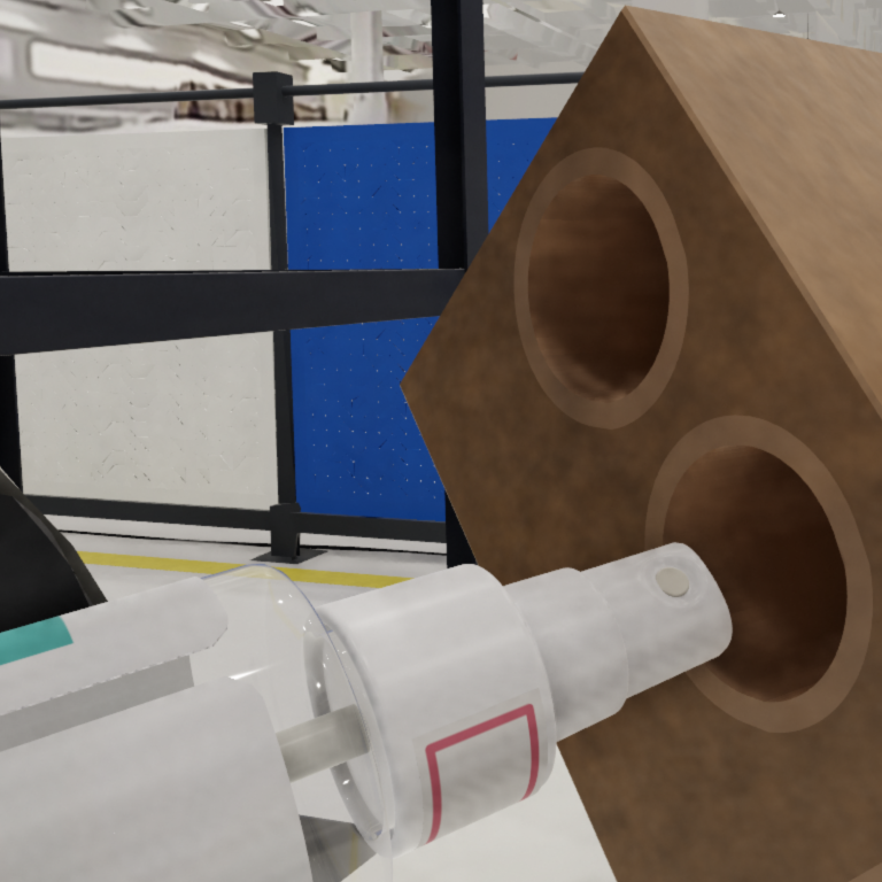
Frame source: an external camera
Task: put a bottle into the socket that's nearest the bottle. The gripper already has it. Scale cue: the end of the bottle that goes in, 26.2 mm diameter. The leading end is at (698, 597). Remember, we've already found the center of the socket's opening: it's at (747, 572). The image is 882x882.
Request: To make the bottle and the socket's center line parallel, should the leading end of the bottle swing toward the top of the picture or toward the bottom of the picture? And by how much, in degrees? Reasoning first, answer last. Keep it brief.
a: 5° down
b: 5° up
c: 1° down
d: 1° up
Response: Leading end at (698, 597)
50 mm back along its center line: (295, 753)
If it were straight, that would be at (313, 700)
The difference has a component of 48.7 px toward the bottom of the picture
At about 10.49 px/mm, that's 48.7 / 10.49 = 4.6 mm
Its rear end leans asin(4.6 / 50) = 5° that way, so its leading end points toward the top of the picture
Answer: a
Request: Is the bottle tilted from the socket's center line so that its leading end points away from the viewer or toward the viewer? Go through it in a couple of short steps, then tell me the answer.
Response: If it were straight, the bottle would be seen about 49° from end-on
It's seen about 60° from end-on
Its rear end leans 60 - 49 = 11° away from the viewer, so its leading end points toward the viewer
Answer: Toward
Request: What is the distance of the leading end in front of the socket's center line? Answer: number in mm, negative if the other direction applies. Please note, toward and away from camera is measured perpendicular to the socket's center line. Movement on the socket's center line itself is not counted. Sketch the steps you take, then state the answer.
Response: Leading end at (698, 597), socket at (747, 572)
Gap along the axis ≈ 4.3 mm
Pushed straight in, it lands at (723, 591)
Its miss has a component of 27.6 px away from the viewer
Scale that way ≈ 5.46 px/mm
Offset = 27.6 / 5.46 = 5.1 mm
Answer: -5.1
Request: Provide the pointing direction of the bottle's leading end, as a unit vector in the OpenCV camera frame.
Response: [0.81, -0.21, 0.55]
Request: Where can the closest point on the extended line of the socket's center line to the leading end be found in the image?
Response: (722, 579)
